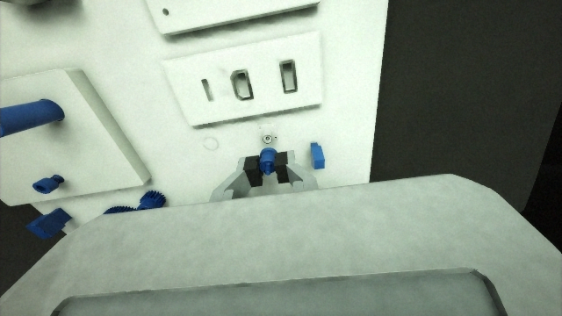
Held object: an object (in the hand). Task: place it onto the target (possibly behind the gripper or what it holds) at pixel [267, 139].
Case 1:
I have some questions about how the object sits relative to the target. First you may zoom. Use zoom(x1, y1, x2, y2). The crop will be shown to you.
zoom(220, 100, 320, 200)
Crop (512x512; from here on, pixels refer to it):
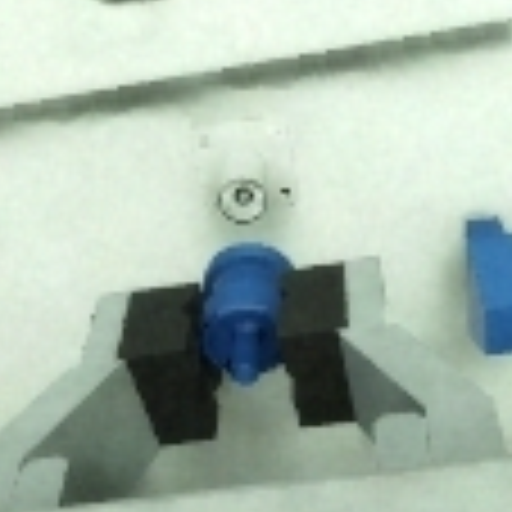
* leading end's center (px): x=251, y=279
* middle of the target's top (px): x=242, y=201
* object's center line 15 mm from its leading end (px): x=247, y=341
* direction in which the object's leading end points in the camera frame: [-0.01, -0.62, 0.78]
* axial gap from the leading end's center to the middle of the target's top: 16 mm
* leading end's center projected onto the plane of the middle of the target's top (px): x=253, y=235

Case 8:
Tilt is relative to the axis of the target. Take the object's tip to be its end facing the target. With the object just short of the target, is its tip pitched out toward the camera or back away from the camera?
Out toward the camera

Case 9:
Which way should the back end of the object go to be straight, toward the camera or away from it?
Toward the camera, by 8.5°.

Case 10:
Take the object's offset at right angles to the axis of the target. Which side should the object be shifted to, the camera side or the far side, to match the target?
The camera side, 6 mm.
